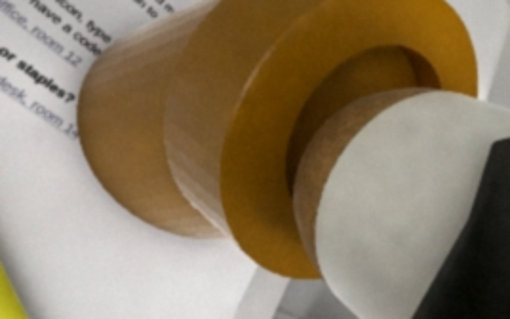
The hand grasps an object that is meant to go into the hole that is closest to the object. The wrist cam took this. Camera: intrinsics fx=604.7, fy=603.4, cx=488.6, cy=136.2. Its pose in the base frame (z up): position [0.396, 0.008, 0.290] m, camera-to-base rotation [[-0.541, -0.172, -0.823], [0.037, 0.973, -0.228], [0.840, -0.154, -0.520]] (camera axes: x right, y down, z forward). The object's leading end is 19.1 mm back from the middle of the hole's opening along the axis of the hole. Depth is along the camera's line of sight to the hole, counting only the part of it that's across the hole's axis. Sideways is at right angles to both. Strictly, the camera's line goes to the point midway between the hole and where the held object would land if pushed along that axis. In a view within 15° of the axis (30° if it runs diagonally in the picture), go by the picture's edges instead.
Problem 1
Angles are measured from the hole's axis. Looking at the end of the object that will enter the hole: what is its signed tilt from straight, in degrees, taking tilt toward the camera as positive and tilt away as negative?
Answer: -12°

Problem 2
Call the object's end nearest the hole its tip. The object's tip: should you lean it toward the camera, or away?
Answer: toward
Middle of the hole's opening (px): [373, 139]
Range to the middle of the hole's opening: 26.5 cm
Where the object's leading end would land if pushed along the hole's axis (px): [350, 161]
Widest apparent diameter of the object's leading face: 187 px
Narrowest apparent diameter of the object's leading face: 146 px
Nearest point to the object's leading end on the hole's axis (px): [403, 157]
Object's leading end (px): [380, 180]

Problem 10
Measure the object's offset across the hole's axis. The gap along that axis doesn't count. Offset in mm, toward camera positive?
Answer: 4.6 mm

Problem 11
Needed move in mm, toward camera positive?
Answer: -4.6 mm

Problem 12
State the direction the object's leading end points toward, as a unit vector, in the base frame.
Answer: [-0.18, -0.45, -0.88]

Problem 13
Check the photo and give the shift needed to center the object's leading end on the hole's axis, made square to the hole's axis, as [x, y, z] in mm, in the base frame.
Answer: [-7.6, -9.8, 5.7]

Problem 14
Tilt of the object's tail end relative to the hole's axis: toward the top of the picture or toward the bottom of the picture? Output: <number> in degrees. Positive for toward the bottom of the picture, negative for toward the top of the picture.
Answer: -1
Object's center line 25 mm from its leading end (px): [415, 201]
